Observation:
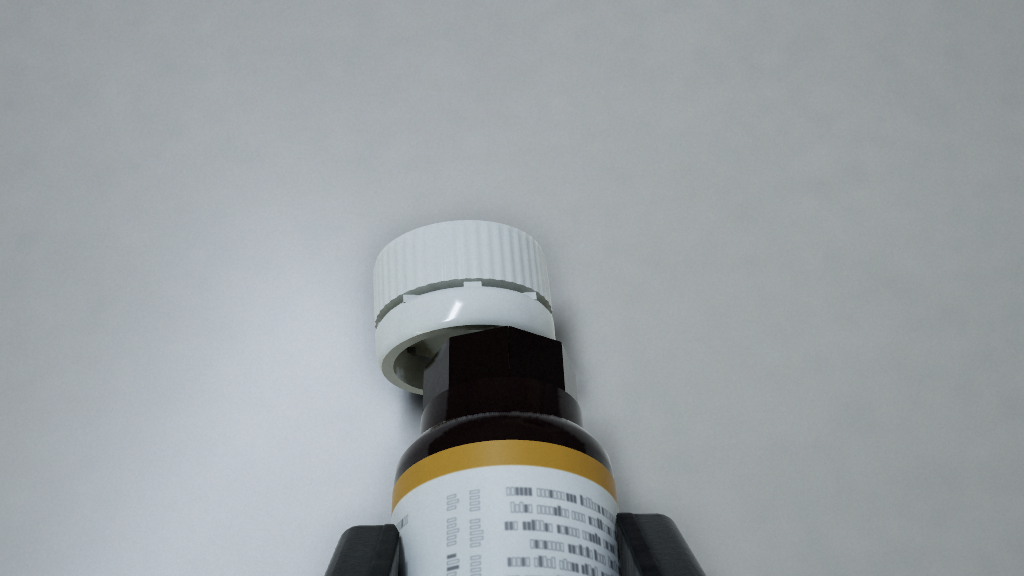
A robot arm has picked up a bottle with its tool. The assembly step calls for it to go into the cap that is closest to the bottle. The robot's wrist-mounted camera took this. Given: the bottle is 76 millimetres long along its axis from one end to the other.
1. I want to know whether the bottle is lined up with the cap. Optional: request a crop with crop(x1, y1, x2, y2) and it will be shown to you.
crop(260, 46, 790, 576)
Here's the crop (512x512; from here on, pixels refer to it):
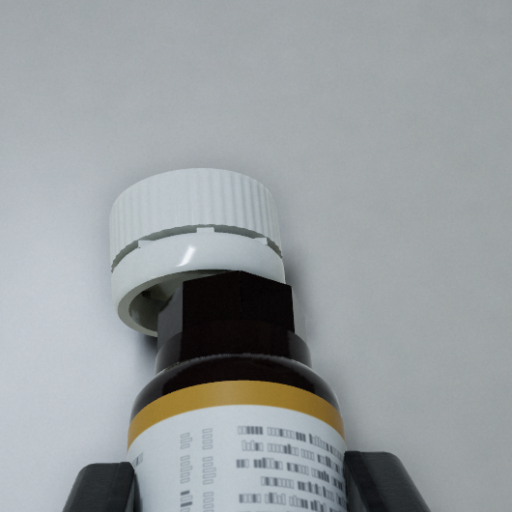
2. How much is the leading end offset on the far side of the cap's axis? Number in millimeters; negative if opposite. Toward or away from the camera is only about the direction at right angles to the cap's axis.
-7
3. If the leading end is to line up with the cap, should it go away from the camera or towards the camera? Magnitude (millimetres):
7 mm away
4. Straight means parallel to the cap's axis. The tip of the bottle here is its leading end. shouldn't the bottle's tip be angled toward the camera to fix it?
yes
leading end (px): [231, 314]
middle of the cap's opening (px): [200, 306]
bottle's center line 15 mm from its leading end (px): [235, 424]
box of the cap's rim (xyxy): [128, 274, 271, 335]
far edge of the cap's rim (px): [203, 335]
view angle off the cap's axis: 65°
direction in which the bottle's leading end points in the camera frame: [-0.04, -0.77, 0.63]
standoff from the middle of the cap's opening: 4 mm
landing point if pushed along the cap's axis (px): [228, 281]
